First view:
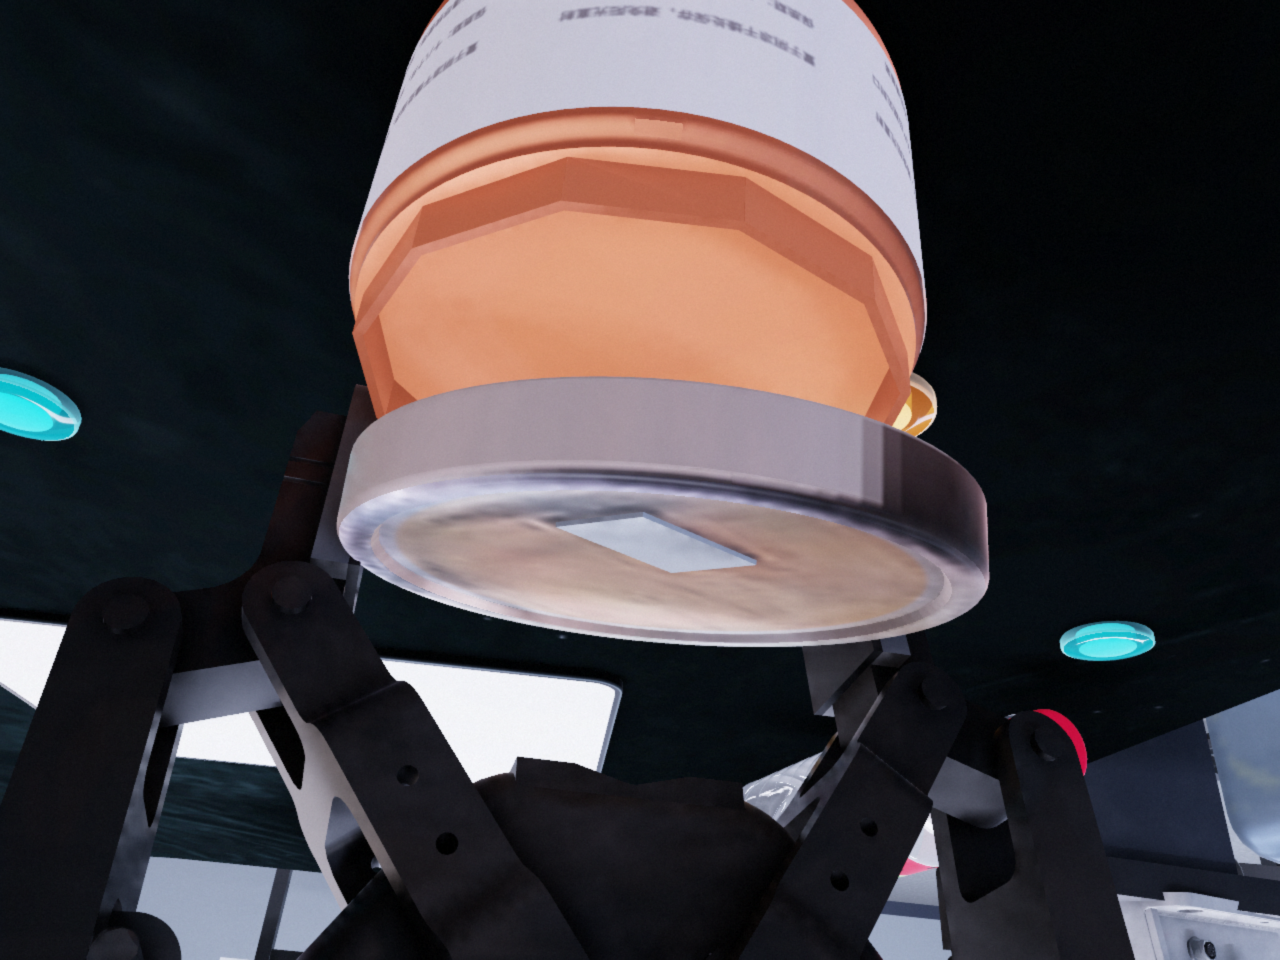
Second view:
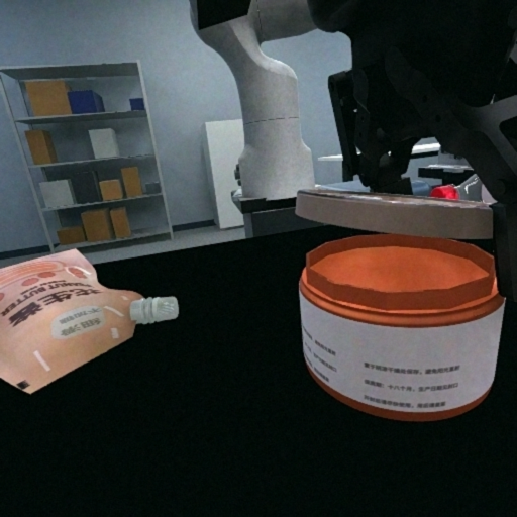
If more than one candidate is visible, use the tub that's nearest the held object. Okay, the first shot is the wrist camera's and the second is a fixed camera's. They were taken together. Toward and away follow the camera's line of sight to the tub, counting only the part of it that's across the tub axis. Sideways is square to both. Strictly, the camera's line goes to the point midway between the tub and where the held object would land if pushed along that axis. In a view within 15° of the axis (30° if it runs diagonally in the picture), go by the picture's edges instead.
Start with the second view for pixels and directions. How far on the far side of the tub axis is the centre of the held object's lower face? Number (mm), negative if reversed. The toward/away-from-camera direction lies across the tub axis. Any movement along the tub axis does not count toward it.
7.2
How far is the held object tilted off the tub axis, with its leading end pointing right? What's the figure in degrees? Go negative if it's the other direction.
-8
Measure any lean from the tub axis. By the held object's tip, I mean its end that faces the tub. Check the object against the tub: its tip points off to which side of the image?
Left
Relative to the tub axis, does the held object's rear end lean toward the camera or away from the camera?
Away
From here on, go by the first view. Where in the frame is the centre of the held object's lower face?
(663,512)
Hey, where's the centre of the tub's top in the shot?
(629,405)
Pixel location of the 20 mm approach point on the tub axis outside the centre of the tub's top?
(617,528)
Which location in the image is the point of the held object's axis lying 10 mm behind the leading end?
(657,581)
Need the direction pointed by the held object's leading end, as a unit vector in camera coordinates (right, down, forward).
[0.09, -0.94, 0.34]
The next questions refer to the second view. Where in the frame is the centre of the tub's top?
(391,256)
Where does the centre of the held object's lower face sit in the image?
(389,220)
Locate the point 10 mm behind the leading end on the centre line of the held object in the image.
(392,198)
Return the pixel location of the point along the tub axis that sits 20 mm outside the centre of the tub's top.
(392,212)
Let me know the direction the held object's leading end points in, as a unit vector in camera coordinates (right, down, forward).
[-0.07, 0.97, 0.25]
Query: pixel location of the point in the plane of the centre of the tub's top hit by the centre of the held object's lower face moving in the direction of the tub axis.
(388,251)
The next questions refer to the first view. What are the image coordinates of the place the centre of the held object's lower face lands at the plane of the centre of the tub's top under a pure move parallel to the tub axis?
(669,425)
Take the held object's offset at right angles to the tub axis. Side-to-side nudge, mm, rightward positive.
-6.1 mm
